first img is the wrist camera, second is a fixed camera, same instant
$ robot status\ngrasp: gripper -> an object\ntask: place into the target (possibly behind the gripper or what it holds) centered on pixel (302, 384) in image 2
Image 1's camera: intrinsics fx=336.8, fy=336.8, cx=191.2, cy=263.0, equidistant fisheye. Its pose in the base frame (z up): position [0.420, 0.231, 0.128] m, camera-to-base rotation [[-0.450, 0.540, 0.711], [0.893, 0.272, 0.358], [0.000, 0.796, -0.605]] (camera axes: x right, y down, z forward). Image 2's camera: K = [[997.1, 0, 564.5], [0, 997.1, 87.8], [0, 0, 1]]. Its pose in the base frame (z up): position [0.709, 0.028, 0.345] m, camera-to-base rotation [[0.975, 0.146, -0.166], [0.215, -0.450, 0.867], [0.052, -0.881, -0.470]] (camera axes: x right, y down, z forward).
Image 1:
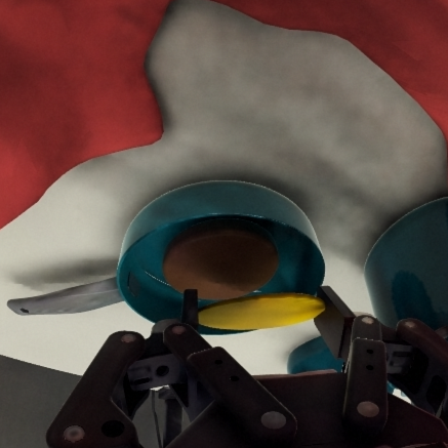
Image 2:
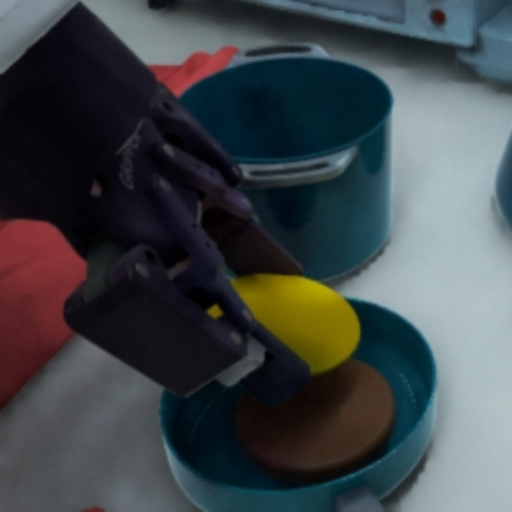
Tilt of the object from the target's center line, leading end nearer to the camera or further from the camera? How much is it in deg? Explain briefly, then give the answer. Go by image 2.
Leading end at (281, 324)
10 mm back along its center line: (285, 306)
If it were straight, that would be at (279, 306)
The difference has a component of 0.0 px further from the camera
At about 1.53 px/mm, that's 0.0 / 1.53 = 0.0 mm
Its tail end leans asin(0.0 / 10) = 0° that way
So: 0°
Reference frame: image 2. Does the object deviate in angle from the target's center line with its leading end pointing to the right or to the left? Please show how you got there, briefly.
Leading end at (281, 324)
10 mm back along its center line: (285, 306)
If it were straight, that would be at (279, 306)
The difference has a component of 6.3 px to the right
At about 2.47 px/mm, that's 6.3 / 2.47 = 2.6 mm
Its tail end leans asin(2.6 / 10) = 15° that way, so its leading end points to the left
So: left
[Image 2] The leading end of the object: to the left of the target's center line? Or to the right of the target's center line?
left
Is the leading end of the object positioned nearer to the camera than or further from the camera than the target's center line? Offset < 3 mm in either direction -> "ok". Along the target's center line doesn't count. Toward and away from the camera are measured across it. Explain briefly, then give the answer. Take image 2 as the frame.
Image 2: leading end at (281, 324), target at (302, 384)
Image 1: leading end at (259, 312), target at (221, 288)
Let g be the gap along the axis, d the offset away from image 2's camera, and s the offset to the right in image 2
s ≈ -6.0 mm
In image 2 it looks 25.8 mm out along the axis: 0.72 g + 0.69 d + 0.01 s = 25.8
In image 1 it looks 18.4 mm across the axis (right is positive): 1.0 d - 0.05 s = 18.4
Solving: g = 18.6 mm, d = 18.1 mm
So: further
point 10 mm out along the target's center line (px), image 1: (222, 304)
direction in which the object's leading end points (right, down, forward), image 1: [-0.01, -0.92, 0.38]
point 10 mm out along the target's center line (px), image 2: (300, 366)
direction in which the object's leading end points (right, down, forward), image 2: [-0.29, 0.88, 0.38]
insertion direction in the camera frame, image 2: [-0.05, 0.88, 0.47]
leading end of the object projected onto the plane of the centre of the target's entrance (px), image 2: (284, 357)
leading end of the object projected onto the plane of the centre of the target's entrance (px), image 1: (255, 281)
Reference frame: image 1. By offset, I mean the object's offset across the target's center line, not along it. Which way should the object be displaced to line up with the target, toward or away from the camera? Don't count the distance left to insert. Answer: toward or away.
away
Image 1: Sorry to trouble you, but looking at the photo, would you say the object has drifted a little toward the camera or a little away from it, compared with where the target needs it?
toward
